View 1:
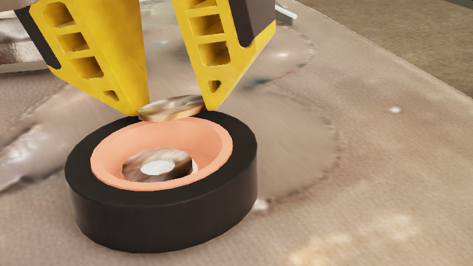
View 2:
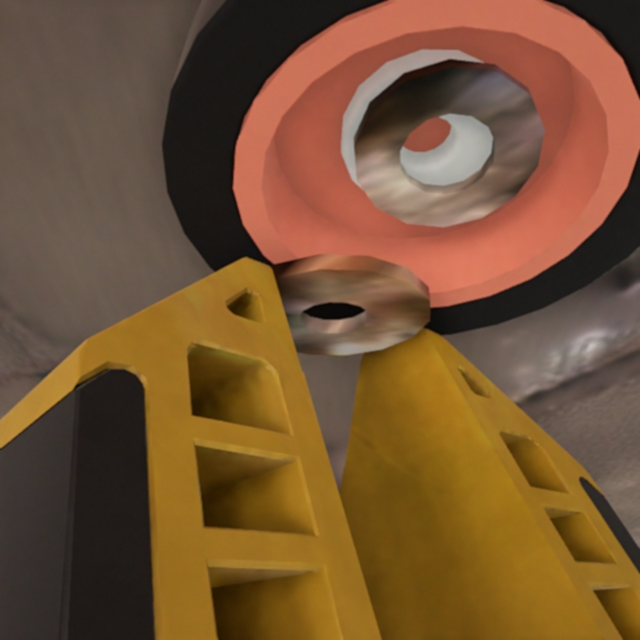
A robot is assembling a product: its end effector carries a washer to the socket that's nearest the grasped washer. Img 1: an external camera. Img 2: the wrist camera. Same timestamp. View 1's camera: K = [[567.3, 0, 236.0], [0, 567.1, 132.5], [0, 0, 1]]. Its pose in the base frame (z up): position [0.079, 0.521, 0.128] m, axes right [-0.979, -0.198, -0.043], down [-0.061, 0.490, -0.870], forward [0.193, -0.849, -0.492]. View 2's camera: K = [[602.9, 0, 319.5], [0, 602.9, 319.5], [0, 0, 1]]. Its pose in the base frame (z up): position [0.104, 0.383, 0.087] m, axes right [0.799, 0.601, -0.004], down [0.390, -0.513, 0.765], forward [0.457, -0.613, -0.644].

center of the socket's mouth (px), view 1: (162, 148)
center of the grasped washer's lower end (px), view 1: (175, 110)
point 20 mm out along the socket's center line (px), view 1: (156, 100)
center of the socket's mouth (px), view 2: (429, 188)
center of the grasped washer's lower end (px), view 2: (334, 304)
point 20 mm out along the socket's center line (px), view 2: (448, 297)
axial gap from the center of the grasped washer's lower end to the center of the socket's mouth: 4 mm
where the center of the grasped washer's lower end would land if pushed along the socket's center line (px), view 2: (333, 285)
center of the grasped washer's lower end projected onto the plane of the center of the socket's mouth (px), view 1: (176, 119)

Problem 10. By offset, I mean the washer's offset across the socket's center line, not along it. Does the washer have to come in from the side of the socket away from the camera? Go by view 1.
Yes

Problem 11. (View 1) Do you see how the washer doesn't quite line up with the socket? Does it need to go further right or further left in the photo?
It needs to go further left.

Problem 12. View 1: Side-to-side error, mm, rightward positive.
7 mm

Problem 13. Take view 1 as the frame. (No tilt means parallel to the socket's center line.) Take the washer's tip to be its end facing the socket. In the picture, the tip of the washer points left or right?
right

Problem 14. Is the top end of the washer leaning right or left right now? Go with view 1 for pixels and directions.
Left

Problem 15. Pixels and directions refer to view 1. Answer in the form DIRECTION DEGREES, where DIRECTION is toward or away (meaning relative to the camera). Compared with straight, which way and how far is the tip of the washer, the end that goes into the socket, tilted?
toward 13

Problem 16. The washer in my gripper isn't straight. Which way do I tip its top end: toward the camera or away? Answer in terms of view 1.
Toward the camera.

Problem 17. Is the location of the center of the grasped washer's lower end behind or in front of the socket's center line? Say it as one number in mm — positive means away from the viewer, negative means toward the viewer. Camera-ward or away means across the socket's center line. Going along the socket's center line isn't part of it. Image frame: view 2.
17

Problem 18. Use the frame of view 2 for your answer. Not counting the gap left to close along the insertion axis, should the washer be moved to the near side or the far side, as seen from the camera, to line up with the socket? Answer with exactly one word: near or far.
near

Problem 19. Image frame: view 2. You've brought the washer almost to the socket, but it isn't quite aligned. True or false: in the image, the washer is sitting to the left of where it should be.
True
